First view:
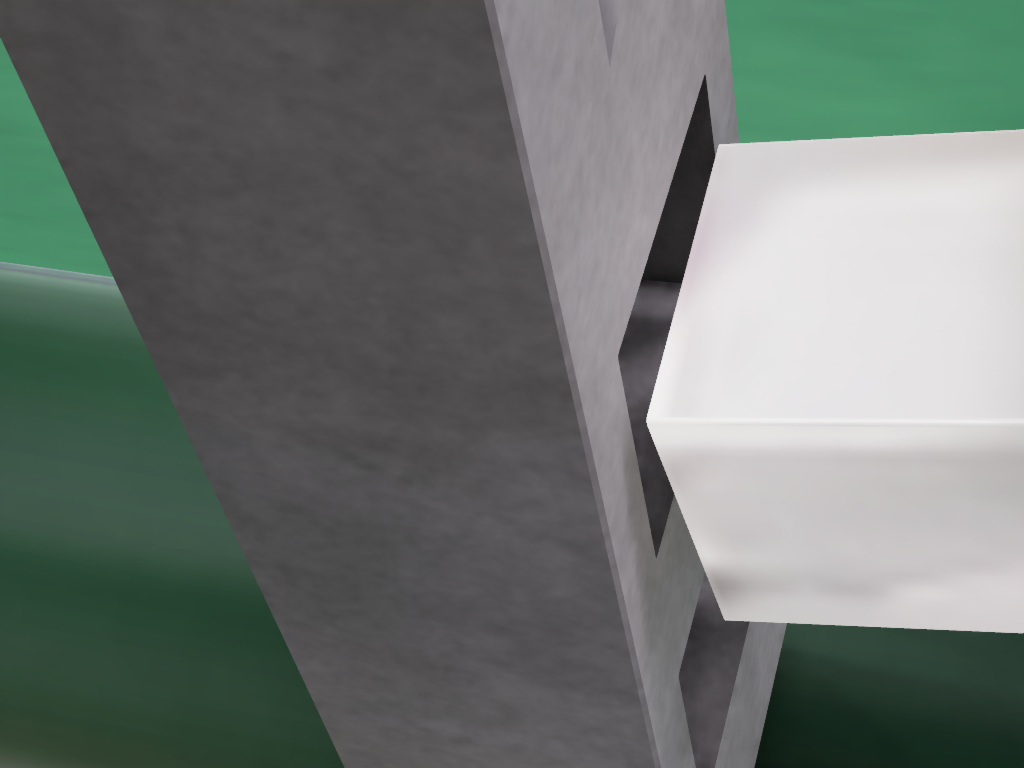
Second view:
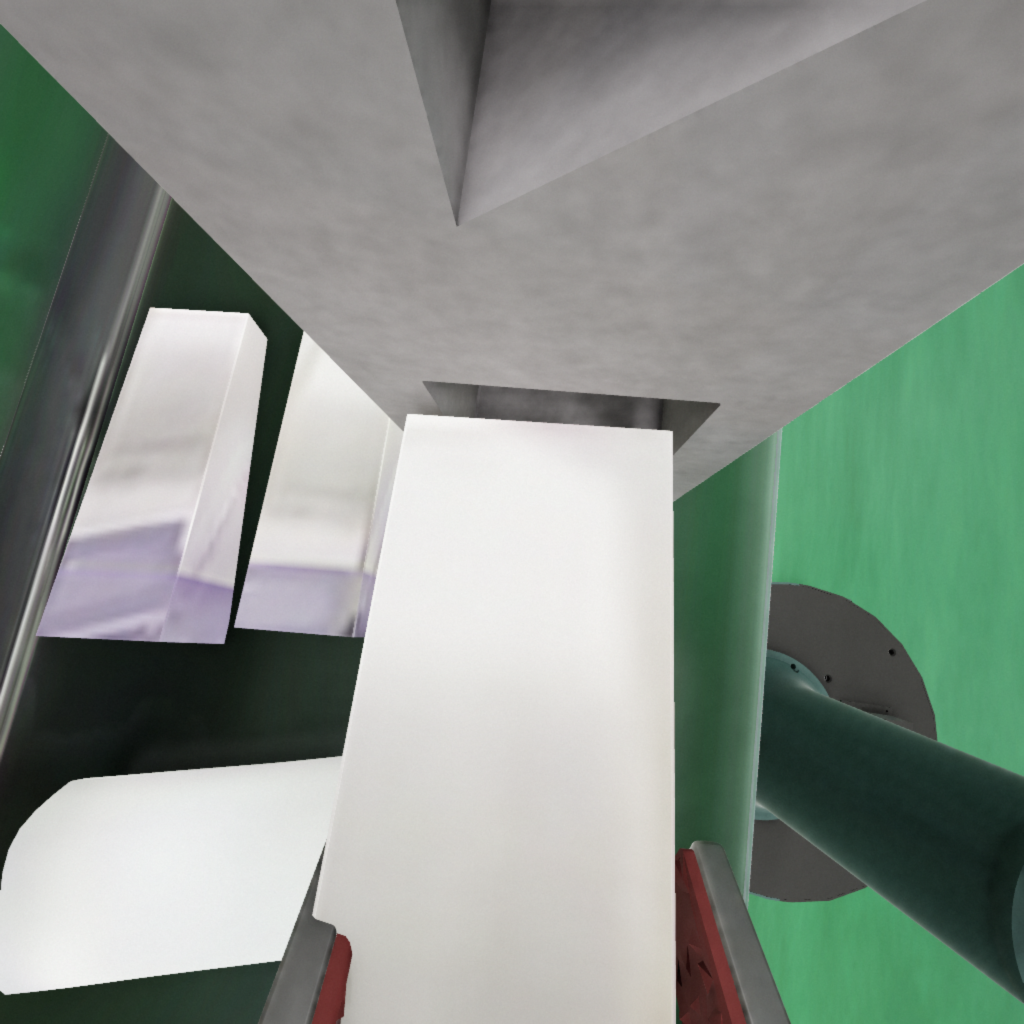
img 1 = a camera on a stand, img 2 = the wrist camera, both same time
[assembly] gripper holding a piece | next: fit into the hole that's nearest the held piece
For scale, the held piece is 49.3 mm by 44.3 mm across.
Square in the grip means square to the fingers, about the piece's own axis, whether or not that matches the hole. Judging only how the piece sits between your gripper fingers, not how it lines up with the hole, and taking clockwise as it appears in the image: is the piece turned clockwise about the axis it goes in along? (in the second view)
No

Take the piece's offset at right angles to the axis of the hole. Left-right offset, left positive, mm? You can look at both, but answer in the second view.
5 mm

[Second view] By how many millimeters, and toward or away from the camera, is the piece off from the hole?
7 mm away from the camera.

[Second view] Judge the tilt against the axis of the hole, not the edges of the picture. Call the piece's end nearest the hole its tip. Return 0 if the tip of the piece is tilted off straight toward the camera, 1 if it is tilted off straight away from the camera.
1
